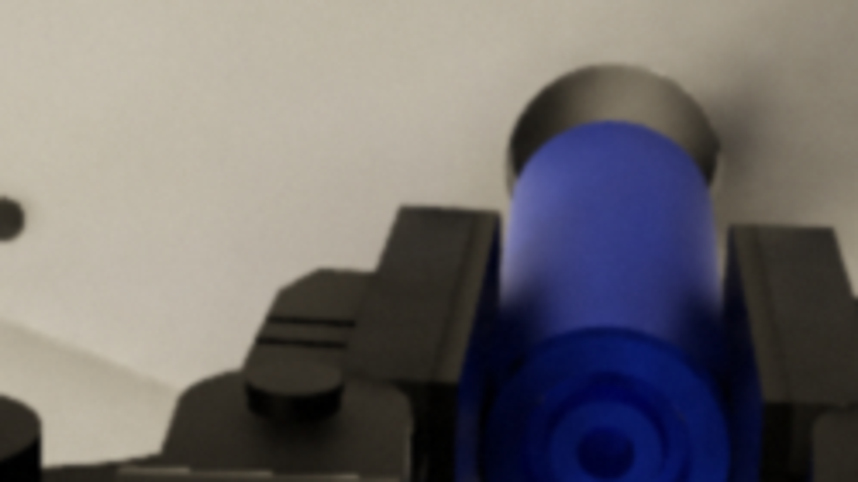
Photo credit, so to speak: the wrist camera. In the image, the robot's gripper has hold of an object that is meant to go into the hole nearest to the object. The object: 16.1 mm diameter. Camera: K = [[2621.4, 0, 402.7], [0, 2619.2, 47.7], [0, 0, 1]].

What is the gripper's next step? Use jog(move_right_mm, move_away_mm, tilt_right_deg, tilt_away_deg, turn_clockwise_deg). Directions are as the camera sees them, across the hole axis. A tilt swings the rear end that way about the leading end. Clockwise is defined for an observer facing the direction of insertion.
jog(0.1, -3.0, 0, -1, 0)
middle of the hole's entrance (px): (614, 169)
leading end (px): (611, 216)
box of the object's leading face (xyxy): [510, 119, 713, 312]
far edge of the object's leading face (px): (609, 313)
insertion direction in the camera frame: [0.08, -0.21, 0.97]
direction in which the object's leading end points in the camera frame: [0.08, -0.23, 0.97]
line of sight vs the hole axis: 15°
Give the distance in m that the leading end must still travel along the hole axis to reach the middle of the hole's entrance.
Unclear when looking along the axis: roughly 0.0000 to 0.0210 m. A look from the side would help.
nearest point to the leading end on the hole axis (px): (613, 181)
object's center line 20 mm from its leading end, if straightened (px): (609, 292)
